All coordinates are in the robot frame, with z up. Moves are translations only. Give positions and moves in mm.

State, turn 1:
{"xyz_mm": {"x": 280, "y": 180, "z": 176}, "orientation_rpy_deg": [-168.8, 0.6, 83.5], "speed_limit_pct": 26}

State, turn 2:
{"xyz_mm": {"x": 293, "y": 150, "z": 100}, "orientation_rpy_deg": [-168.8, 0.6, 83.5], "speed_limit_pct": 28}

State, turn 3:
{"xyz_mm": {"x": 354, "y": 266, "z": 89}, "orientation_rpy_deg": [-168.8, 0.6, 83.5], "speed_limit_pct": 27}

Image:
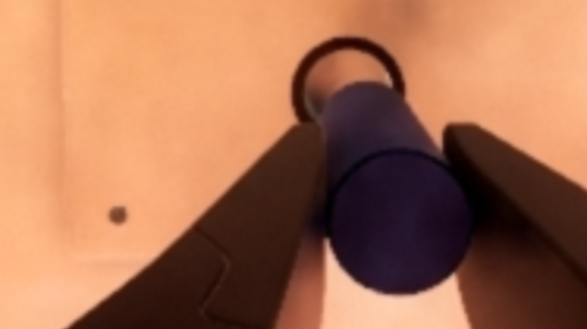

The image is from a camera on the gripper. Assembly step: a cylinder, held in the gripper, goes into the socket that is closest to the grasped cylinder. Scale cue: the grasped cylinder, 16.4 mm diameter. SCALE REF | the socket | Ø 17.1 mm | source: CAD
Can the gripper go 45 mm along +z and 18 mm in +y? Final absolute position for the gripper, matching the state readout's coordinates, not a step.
{"x": 354, "y": 284, "z": 134}
